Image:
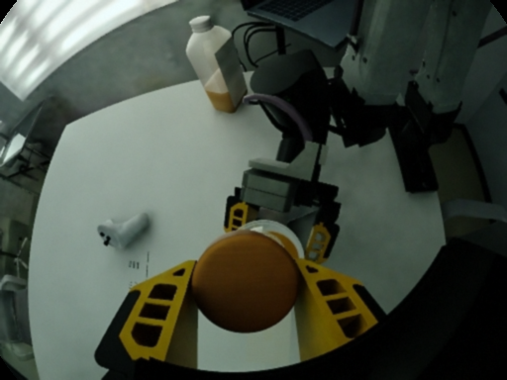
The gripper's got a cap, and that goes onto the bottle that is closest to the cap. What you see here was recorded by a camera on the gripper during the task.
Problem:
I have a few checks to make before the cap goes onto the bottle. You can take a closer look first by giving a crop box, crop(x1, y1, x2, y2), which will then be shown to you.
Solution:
crop(160, 170, 320, 330)
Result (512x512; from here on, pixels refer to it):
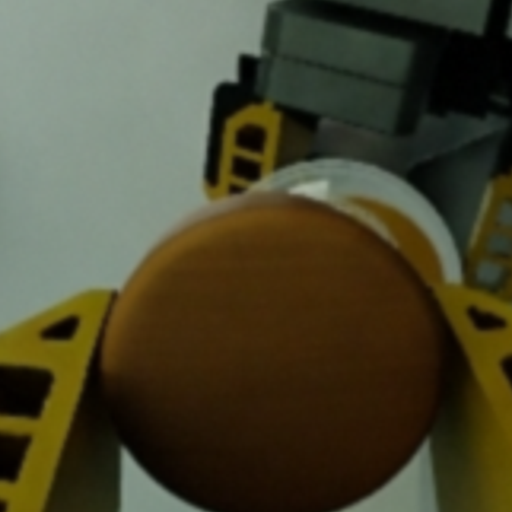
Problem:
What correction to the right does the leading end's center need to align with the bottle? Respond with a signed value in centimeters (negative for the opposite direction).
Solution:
0.48
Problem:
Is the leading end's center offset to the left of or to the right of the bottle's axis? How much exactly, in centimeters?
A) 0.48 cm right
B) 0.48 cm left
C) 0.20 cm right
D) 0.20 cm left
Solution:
B
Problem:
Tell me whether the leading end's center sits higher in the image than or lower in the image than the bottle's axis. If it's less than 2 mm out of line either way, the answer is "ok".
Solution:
lower
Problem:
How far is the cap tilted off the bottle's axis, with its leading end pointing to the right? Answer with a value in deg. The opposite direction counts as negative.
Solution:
-15
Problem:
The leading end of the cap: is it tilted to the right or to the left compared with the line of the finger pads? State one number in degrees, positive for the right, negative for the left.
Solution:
-1
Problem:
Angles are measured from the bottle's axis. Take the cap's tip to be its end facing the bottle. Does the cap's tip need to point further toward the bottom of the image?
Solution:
Yes
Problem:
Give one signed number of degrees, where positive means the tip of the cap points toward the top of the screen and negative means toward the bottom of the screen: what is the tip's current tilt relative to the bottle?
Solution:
15
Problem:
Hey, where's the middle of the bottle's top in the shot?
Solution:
(304, 283)
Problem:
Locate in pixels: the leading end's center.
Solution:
(267, 328)
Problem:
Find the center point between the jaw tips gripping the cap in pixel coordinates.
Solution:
(269, 305)
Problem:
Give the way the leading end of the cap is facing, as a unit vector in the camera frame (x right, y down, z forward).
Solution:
[-0.10, 0.10, 0.99]
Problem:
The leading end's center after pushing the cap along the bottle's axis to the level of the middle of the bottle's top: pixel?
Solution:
(279, 327)
